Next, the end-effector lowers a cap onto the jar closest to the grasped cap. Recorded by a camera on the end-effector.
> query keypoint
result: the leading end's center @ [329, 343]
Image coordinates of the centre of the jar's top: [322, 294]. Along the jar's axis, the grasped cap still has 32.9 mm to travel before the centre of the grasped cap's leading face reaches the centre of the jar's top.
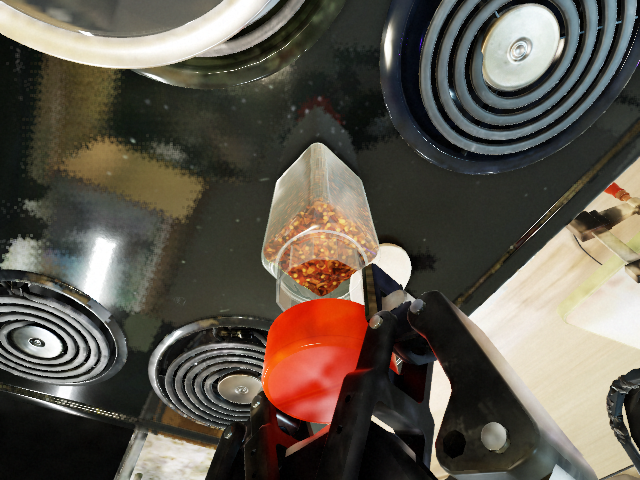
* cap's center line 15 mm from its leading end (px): [329, 372]
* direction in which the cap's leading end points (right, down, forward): [0.01, -0.56, 0.83]
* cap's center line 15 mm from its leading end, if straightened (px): [330, 372]
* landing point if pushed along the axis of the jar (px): [327, 294]
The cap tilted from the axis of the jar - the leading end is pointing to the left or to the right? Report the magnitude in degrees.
right, 1.2°
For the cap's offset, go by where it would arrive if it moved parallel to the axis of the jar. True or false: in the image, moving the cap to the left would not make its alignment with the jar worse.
True
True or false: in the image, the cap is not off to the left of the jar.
True
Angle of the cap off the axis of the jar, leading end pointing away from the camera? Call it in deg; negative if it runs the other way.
-0.5
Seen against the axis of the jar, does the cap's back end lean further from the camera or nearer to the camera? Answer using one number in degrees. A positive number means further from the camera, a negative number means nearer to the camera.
+0.5
